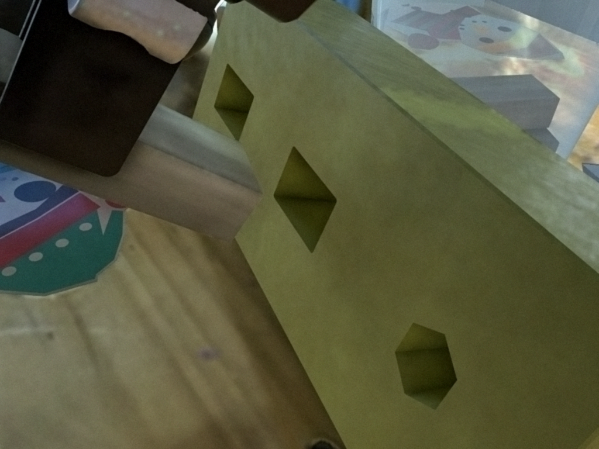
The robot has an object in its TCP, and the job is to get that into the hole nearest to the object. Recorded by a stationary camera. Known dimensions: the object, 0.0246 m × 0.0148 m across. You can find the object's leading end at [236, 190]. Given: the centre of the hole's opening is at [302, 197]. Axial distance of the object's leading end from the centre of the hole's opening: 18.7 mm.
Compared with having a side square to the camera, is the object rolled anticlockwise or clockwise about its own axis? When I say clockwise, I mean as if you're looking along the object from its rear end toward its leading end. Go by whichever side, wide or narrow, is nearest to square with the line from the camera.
Clockwise
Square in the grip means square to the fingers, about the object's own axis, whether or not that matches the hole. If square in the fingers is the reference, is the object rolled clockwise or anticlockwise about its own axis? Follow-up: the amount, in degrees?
Anticlockwise, 2.8 degrees
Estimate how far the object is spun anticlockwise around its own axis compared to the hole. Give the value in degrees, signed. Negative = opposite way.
-1.4
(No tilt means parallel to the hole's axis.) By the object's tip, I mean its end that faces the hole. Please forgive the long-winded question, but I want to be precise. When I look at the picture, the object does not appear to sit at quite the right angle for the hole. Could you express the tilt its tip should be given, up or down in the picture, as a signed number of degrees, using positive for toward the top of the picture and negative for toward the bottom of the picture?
+15.5°
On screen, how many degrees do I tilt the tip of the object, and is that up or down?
15.5°, up
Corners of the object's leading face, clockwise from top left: [241, 141], [265, 195], [230, 245], [212, 187]
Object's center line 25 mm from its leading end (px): [139, 150]
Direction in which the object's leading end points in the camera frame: [0.78, 0.32, 0.54]
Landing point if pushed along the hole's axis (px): [302, 197]
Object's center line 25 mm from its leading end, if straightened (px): [131, 180]
